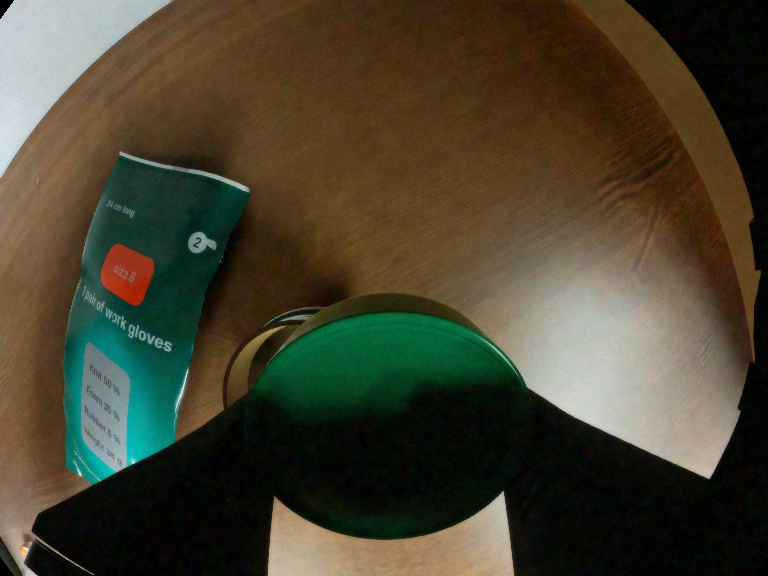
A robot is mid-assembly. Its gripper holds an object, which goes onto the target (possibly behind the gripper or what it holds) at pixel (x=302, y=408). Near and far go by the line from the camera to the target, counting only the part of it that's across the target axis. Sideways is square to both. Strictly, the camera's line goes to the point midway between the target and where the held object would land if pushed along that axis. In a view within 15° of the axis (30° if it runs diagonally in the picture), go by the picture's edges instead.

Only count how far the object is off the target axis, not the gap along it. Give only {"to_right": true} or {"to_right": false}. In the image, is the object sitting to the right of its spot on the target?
{"to_right": true}
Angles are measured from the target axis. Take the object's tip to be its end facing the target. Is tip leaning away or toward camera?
toward
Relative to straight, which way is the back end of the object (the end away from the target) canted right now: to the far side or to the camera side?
Far side
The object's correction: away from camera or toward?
Away from the camera.
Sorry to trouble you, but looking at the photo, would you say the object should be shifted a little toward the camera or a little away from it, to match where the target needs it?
away
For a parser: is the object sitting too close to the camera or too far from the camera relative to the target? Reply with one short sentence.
It is too close to the camera.
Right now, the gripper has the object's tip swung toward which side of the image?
Left
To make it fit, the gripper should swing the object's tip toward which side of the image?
Right
